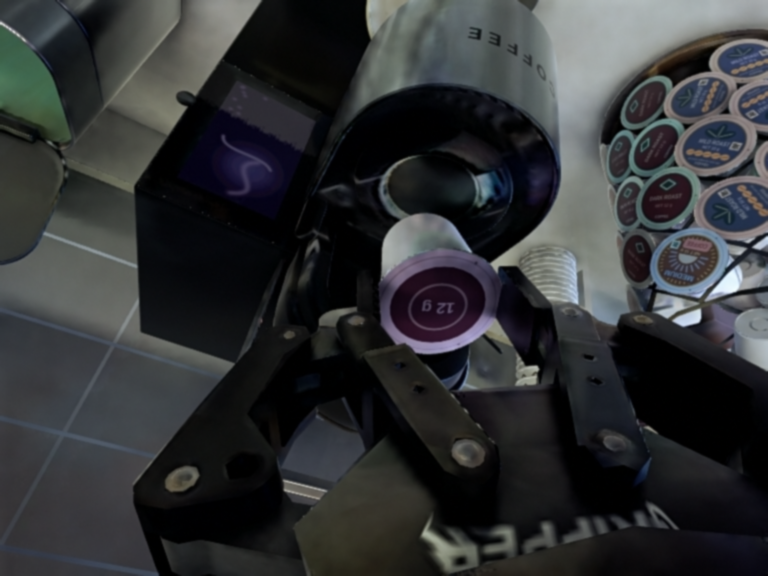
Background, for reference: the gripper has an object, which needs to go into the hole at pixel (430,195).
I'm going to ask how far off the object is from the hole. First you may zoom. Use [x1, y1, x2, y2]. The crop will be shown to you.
[250, 110, 610, 470]
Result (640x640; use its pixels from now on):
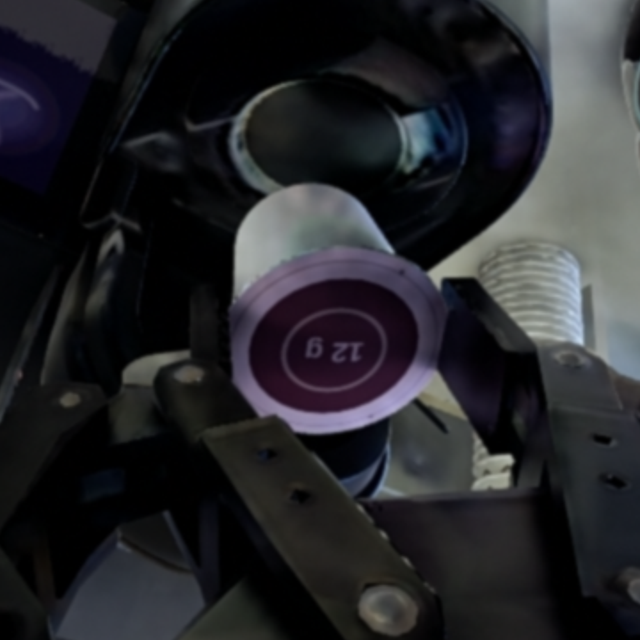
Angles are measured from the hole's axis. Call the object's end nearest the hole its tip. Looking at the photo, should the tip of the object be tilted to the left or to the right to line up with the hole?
To the right.
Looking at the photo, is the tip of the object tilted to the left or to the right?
To the left.
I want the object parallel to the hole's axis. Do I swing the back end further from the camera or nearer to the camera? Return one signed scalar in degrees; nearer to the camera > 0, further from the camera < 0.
-23
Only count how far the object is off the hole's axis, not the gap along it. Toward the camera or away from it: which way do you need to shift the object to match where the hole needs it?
Away
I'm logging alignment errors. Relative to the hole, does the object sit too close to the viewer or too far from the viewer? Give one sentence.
It sits too close to the viewer.
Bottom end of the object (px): (304, 246)
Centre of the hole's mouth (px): (320, 152)
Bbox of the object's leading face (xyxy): [234, 182, 373, 303]
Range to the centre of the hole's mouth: 24.1 cm
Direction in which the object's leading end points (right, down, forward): [-0.08, -0.58, 0.81]
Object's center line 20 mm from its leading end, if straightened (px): (293, 308)
